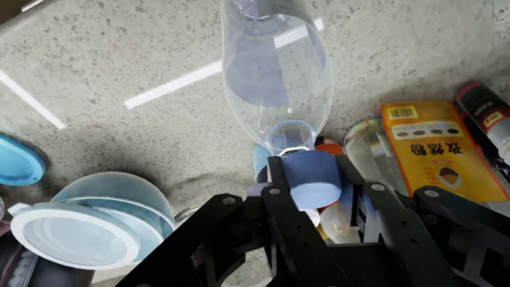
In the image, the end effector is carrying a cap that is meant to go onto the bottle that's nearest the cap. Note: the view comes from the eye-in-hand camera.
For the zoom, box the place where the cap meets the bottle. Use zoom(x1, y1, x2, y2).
zoom(250, 120, 350, 220)
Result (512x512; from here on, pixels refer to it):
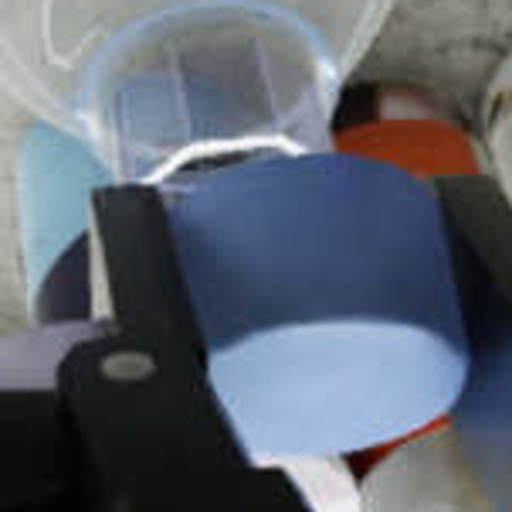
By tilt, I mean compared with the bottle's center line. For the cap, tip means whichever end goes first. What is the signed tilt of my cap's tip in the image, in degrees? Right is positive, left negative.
4°
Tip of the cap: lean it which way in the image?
Left
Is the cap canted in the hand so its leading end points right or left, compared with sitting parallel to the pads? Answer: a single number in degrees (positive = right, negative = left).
+1
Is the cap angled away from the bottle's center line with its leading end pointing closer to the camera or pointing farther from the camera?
closer
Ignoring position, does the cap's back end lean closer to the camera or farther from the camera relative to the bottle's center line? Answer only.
farther
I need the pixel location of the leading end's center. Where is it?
(295, 236)
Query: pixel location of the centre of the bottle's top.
(232, 213)
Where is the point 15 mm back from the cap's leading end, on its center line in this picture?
(315, 363)
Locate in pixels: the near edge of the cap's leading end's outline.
(277, 154)
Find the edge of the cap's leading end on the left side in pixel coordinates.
(154, 258)
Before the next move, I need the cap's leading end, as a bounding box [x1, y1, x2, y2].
[152, 151, 439, 309]
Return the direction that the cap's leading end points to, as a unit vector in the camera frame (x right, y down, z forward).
[-0.03, -0.79, 0.61]
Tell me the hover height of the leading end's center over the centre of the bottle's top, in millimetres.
4.7 mm
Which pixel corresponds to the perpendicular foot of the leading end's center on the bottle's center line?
(239, 247)
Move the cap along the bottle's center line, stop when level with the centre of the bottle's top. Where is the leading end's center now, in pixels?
(286, 202)
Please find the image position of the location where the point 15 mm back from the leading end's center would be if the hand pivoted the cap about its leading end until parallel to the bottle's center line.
(324, 352)
